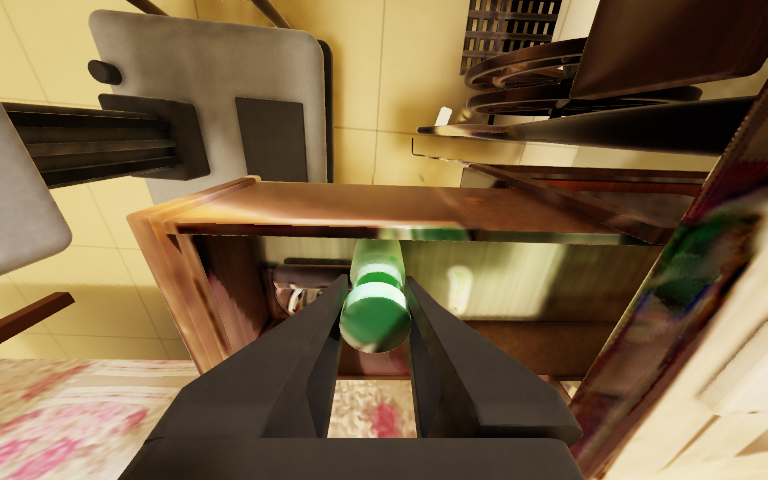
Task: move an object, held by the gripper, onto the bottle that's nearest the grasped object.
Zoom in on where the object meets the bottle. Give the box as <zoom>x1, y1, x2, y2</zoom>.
<zoom>320, 240, 450, 370</zoom>
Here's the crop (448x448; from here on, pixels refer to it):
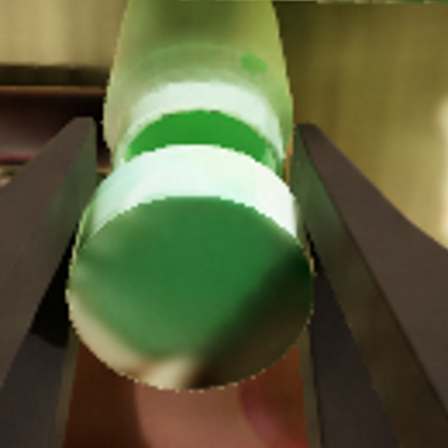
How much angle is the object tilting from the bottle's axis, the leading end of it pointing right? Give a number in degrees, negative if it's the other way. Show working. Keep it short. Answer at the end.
Leading end at (192, 239)
10 mm back along its center line: (191, 294)
If it were straight, that would be at (191, 298)
The difference has a component of 0.7 px right
At about 8.39 px/mm, that's 0.7 / 8.39 = 0.1 mm
Its back end leans asin(0.1 / 10) = 1° that way, so its leading end points left
Final answer: -1
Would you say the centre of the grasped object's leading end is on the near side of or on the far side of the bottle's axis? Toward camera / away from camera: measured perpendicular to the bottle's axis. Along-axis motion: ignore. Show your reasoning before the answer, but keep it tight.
Leading end at (192, 239), bottle at (197, 178)
Gap along the axis ≈ 10.2 mm
Pushed straight on, it lands at (193, 189)
Its miss has a component of 11.3 px to the far side
Scale that way ≈ 5.66 px/mm
Offset = 11.3 / 5.66 = 2.0 mm
Final answer: Far side
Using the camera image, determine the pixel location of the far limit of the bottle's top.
(196, 246)
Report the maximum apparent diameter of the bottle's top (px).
176
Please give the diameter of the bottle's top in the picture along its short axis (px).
141
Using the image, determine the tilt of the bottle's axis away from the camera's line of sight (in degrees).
38
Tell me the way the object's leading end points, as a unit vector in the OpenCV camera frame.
[-0.03, -0.36, 0.93]
